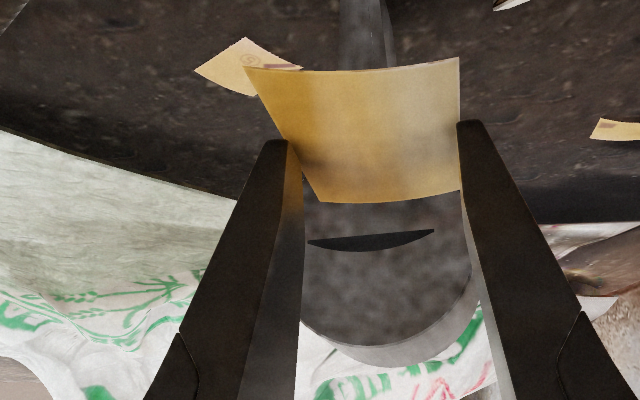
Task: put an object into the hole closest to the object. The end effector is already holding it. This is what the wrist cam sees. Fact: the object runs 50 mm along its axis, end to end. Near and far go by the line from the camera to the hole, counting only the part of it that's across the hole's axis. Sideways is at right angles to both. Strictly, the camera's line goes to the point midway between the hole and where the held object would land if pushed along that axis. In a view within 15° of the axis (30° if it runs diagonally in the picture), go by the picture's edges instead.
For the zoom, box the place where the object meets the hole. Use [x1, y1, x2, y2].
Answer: [230, 0, 620, 390]
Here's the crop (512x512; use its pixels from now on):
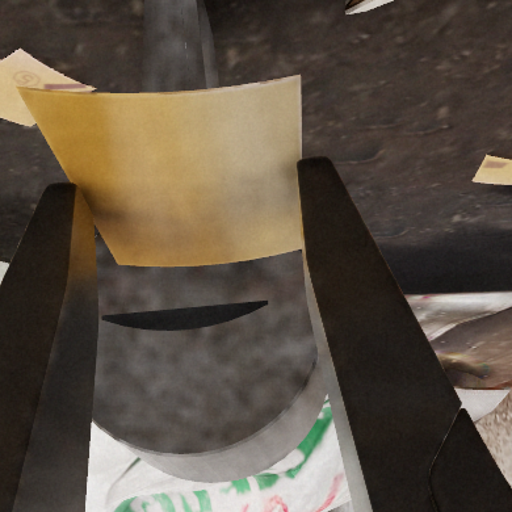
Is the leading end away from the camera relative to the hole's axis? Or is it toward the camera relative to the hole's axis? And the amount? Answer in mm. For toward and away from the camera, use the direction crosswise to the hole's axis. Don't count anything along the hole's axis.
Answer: toward, 5.3 mm
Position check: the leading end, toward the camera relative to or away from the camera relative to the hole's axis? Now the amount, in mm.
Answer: toward, 5.3 mm
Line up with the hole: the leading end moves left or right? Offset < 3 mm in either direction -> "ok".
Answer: left
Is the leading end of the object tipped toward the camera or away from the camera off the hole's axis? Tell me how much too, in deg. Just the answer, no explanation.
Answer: toward, 1°
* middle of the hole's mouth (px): (183, 319)
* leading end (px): (210, 261)
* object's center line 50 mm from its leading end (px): (133, 78)
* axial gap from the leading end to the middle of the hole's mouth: 32.0 mm
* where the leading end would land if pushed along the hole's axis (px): (236, 323)
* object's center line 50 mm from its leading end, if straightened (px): (135, 88)
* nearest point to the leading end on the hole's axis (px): (146, 257)
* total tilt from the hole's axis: 1°
